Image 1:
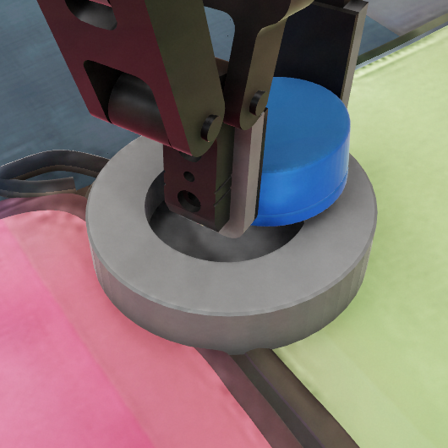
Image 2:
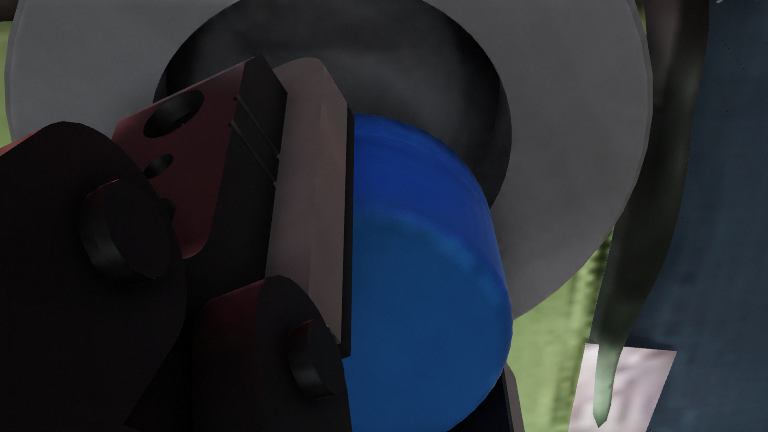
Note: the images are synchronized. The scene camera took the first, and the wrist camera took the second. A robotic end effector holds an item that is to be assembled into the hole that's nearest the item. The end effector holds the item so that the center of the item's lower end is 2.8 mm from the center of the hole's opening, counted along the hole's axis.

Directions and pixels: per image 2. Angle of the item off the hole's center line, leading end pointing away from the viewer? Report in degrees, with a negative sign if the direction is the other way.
1

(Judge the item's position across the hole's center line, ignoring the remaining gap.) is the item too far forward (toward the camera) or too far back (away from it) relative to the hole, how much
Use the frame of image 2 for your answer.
too far back, 12.7 mm

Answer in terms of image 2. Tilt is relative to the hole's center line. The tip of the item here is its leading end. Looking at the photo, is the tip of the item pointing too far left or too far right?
It's pointing too far left.

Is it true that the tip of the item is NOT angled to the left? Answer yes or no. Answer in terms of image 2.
no
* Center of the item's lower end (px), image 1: (266, 176)
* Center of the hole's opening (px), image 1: (224, 201)
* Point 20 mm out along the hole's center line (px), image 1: (225, 145)
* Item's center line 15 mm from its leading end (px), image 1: (267, 132)
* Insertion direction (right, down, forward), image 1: [0.19, 0.63, 0.75]
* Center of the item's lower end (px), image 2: (333, 246)
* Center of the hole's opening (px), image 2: (333, 150)
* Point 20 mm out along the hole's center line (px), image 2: (329, 257)
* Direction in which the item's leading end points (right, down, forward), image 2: [-0.08, -0.60, 0.80]
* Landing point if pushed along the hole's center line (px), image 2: (333, 232)
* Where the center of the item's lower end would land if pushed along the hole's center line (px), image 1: (266, 184)

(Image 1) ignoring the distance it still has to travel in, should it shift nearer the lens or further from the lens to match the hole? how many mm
nearer the lens, 6.9 mm
